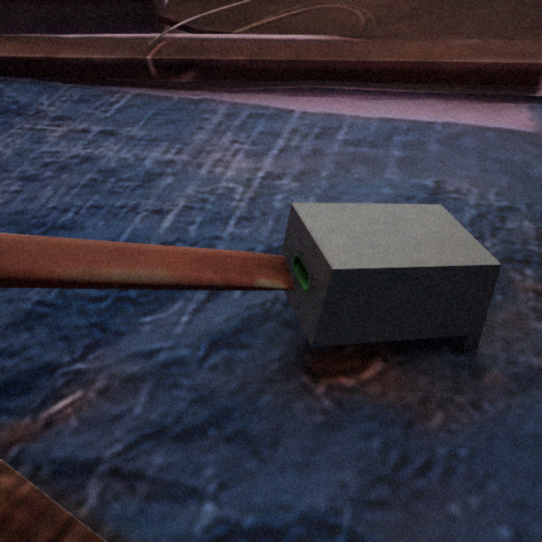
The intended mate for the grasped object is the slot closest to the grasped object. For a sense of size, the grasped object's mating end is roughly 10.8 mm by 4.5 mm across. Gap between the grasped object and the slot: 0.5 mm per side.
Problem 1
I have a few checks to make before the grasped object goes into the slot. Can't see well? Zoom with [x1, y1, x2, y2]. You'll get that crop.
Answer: [160, 170, 420, 430]
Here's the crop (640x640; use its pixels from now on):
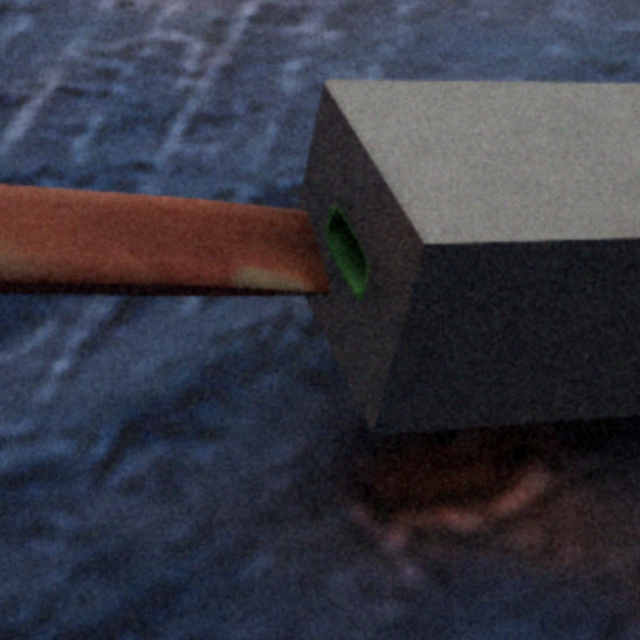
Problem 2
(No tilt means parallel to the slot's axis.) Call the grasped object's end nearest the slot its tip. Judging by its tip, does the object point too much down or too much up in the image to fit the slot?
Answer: down
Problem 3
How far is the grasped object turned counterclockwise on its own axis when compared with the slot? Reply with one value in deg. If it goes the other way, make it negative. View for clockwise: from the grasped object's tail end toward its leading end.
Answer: -25
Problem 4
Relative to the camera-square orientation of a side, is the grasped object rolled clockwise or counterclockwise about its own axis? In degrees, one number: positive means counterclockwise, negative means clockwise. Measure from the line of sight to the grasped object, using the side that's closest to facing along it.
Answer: 31
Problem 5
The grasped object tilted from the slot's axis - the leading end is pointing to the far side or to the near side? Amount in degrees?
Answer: 16 degrees to the far side
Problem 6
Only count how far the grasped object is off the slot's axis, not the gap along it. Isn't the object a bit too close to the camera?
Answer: Yes
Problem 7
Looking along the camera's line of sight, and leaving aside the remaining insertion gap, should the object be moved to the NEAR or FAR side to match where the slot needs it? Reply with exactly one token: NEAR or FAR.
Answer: FAR
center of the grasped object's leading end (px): (317, 252)
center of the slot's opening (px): (346, 250)
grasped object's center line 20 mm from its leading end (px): (160, 244)
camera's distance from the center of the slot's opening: 16.7 cm
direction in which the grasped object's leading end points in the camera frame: [0.82, 0.04, 0.57]
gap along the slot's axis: 4.9 mm
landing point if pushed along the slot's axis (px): (358, 251)
